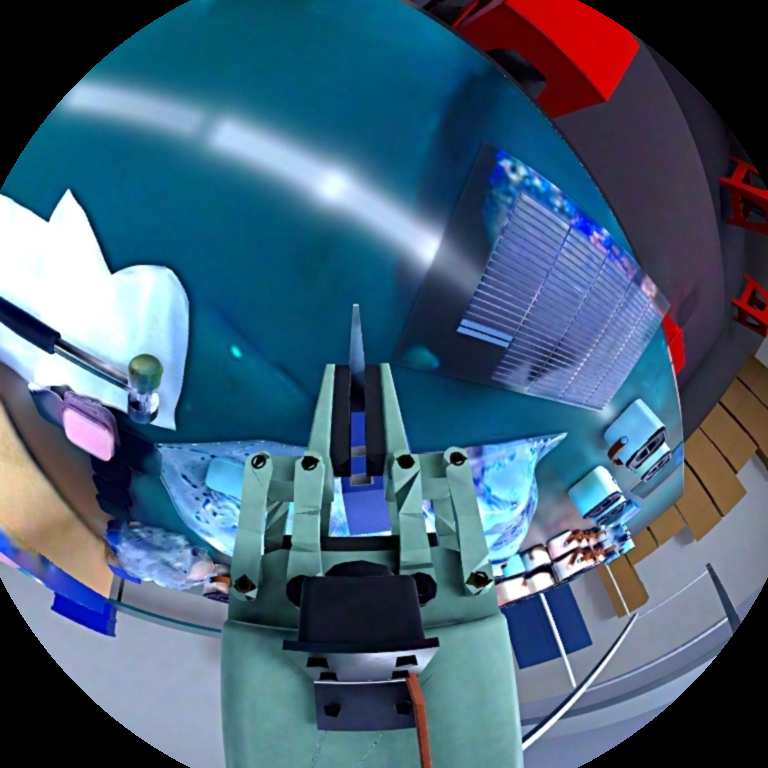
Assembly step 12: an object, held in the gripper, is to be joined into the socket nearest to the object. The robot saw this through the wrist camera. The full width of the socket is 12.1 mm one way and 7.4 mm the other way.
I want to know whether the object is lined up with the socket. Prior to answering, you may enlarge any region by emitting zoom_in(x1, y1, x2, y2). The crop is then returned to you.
zoom_in(300, 360, 430, 490)
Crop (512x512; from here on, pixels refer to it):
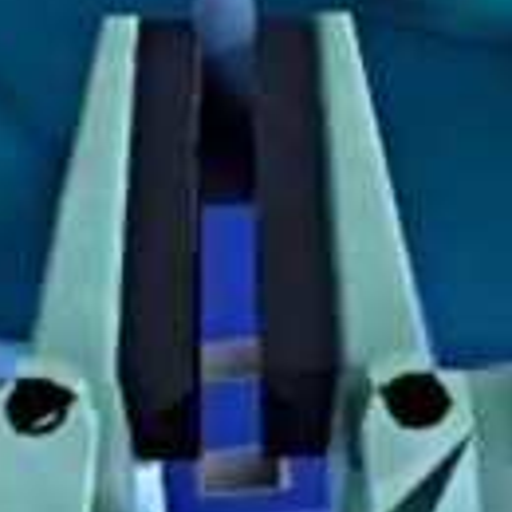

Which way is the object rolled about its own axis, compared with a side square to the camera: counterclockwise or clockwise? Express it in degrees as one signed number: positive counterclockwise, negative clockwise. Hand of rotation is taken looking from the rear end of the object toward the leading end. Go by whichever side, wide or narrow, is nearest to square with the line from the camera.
-1

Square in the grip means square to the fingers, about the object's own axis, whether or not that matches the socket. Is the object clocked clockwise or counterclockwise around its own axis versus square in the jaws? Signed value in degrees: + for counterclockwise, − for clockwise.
1

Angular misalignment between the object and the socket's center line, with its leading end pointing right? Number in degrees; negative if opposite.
-1

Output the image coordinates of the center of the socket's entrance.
(227, 360)

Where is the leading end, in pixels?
(229, 197)

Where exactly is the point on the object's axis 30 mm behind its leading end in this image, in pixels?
(224, 19)

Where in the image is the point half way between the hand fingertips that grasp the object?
(227, 89)

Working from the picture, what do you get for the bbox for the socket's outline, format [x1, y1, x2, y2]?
[188, 339, 268, 382]

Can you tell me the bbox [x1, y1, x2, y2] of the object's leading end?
[200, 187, 259, 207]

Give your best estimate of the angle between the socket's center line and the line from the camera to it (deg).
39°

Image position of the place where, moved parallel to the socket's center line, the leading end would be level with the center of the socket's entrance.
(238, 352)

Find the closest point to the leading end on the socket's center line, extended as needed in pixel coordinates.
(217, 205)
